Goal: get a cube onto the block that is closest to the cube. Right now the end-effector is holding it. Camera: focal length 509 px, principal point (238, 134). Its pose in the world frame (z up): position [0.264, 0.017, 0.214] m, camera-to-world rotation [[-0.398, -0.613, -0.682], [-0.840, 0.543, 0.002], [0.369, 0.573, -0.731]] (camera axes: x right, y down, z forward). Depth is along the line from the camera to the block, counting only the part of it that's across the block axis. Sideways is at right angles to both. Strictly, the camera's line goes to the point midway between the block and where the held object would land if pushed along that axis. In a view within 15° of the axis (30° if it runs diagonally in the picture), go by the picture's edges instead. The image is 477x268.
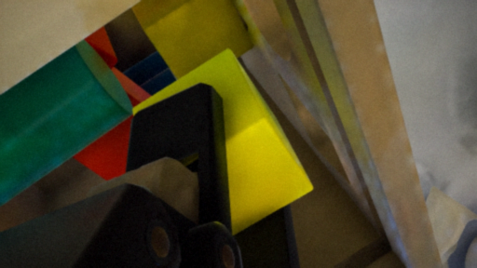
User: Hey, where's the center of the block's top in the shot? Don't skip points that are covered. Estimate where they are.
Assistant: (202, 39)
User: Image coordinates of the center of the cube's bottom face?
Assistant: (207, 112)
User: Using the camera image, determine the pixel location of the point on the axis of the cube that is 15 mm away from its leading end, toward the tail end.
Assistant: (221, 148)
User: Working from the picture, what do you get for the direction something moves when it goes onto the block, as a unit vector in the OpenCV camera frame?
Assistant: [-0.37, -0.57, 0.73]
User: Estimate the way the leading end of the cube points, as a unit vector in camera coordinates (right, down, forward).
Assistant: [-0.27, -0.64, 0.72]
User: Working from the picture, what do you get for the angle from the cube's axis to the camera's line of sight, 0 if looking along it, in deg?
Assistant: 40.4
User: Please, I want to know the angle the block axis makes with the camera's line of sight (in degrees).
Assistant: 32.1
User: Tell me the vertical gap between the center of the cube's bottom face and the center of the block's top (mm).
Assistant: 38.1
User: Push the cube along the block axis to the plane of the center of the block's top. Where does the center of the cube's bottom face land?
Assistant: (170, 49)
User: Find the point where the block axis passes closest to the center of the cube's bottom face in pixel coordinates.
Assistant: (246, 99)
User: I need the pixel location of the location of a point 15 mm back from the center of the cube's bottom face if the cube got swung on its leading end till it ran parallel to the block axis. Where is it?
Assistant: (227, 145)
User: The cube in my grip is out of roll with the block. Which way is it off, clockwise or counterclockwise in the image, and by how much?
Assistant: Counterclockwise, by 3.6°.
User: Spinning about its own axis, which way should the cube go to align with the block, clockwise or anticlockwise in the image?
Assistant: It should go clockwise.
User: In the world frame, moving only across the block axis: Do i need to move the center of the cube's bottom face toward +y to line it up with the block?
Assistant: No
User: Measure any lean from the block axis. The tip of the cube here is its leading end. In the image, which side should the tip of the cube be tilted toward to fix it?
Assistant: Left
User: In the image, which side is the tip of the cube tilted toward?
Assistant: Right
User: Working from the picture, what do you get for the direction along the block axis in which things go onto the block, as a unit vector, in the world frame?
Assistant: [0.00, 0.00, -1.00]
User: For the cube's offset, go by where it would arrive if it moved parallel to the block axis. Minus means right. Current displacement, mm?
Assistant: 10.9 mm
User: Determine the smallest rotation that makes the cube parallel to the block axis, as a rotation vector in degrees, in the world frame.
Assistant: [7, 0, 0]
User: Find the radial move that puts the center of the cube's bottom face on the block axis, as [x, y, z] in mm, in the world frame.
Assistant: [-3.5, -10.9, 0.0]
